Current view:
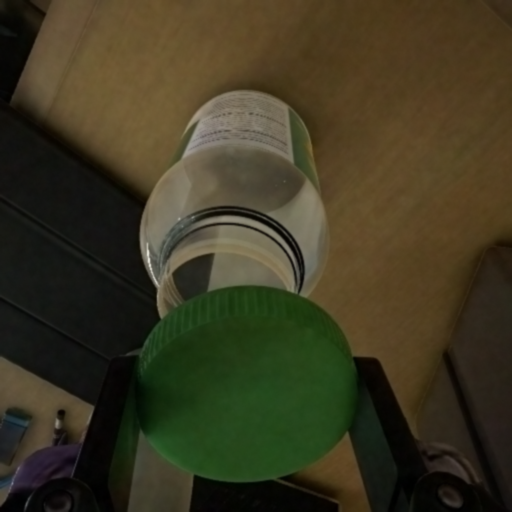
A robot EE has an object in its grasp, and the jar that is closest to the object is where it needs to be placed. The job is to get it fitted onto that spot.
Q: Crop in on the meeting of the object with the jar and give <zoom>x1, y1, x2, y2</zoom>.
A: <zoom>90, 200, 400, 510</zoom>
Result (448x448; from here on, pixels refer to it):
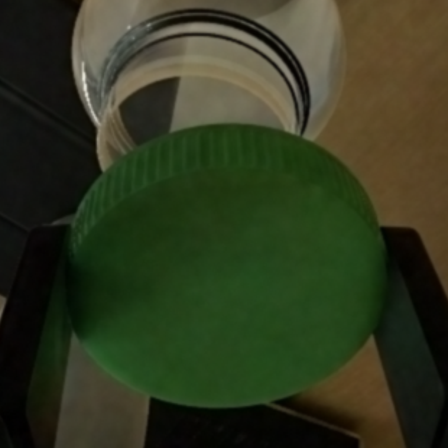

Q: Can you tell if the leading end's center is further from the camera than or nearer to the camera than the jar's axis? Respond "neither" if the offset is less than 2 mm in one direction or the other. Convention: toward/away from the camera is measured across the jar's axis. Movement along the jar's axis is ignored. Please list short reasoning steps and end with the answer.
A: Leading end at (226, 255), jar at (196, 156)
Gap along the axis ≈ 33.9 mm
Pushed straight on, it lands at (233, 148)
Its miss has a component of 11.7 px nearer to the camera
Scale that way ≈ 3.36 px/mm
Offset = 11.7 / 3.36 = 3.5 mm
=> Nearer

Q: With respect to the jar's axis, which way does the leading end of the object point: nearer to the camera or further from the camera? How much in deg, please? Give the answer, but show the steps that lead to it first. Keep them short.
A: If it were straight, the object would be seen about 46° from end-on
It's seen about 42° from end-on
Its rear end leans 46 - 42 = 4° nearer to the camera, so its leading end points further from the camera
=> Further, 4°

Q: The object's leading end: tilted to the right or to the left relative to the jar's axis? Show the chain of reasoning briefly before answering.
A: Leading end at (226, 255)
10 mm back along its center line: (228, 293)
If it were straight, that would be at (223, 296)
The difference has a component of 4.5 px to the right
At about 5.54 px/mm, that's 4.5 / 5.54 = 0.8 mm
Its rear end leans asin(0.8 / 10) = 5° that way, so its leading end points to the left
=> Left

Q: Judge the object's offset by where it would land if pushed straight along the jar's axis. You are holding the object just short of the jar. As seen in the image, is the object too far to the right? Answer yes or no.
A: Yes
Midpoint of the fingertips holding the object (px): (226, 244)
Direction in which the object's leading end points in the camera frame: [-0.06, -0.46, 0.89]
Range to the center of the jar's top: 16.4 cm
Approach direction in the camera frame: [0.03, -0.53, 0.85]
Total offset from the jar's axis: 9.1 mm
